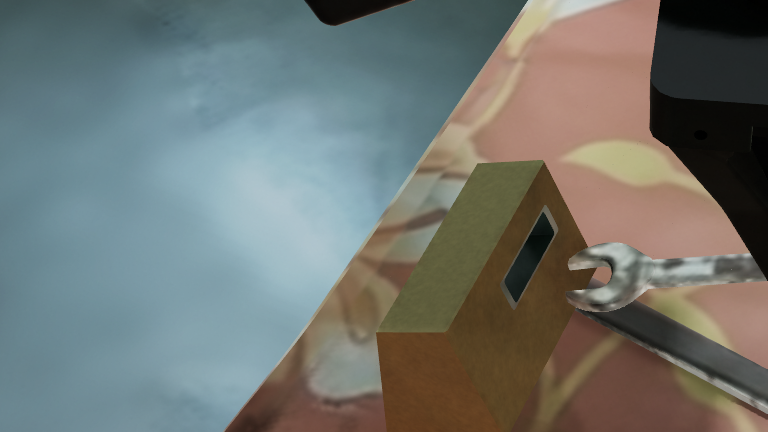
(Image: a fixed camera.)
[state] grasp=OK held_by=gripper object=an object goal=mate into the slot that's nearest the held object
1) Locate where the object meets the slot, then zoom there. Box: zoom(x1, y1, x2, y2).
zoom(358, 22, 768, 432)
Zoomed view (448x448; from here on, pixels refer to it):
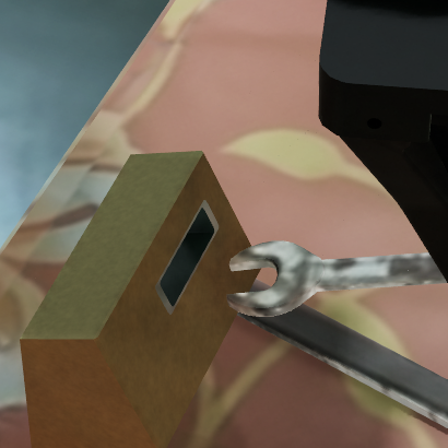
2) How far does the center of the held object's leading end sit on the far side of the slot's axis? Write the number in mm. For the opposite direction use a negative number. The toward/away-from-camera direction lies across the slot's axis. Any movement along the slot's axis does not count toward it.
9.3
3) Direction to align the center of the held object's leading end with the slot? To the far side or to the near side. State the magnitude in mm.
9.3 mm to the near side
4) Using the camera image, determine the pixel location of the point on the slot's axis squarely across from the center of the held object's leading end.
(204, 256)
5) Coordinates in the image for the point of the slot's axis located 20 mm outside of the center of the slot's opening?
(267, 254)
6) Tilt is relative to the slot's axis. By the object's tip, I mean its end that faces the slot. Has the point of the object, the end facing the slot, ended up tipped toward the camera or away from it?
Toward the camera
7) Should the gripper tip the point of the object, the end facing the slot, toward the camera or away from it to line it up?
Away from it
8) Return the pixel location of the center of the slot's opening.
(187, 256)
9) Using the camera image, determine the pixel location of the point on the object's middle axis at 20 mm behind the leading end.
(318, 276)
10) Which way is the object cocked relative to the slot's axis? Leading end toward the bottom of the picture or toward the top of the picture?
down
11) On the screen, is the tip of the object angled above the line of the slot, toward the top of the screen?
No
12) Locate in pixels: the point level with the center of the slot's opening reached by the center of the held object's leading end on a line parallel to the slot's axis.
(211, 281)
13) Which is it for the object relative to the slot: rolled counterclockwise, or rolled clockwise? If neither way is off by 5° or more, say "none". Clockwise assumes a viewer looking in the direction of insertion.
counterclockwise
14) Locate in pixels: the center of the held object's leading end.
(228, 281)
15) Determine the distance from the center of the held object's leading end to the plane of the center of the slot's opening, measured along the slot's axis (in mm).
4.2
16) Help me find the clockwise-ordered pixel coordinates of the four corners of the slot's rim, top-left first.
(202, 206), (215, 230), (172, 308), (159, 283)
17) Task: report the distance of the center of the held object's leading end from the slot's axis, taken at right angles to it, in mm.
10.8
